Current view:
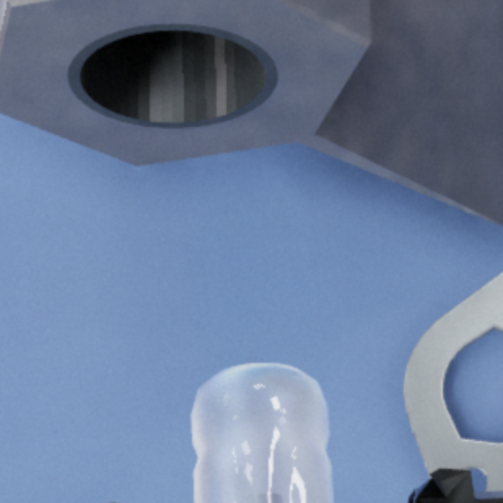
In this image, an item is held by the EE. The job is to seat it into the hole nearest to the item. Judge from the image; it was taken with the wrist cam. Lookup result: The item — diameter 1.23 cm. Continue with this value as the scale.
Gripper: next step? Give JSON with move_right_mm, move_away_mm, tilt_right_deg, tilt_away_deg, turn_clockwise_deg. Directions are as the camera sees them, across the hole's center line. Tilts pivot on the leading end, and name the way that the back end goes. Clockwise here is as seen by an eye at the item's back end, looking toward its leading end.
{"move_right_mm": -7.0, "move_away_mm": -6.9, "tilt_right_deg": -1, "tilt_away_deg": 0, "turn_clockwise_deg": 0}
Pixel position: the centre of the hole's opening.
x=173, y=79
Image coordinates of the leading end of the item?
x=257, y=370
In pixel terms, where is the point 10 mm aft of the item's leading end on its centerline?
x=263, y=476
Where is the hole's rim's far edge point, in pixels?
x=176, y=122
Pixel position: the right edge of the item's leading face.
x=312, y=368
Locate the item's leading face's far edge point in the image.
x=257, y=388
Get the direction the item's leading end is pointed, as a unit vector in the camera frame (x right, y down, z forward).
[-0.06, -0.94, 0.34]
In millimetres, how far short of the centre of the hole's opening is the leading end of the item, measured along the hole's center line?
26.2 mm
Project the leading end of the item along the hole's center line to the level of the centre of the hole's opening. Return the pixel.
x=249, y=113
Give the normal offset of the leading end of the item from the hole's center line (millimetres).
9.9 mm
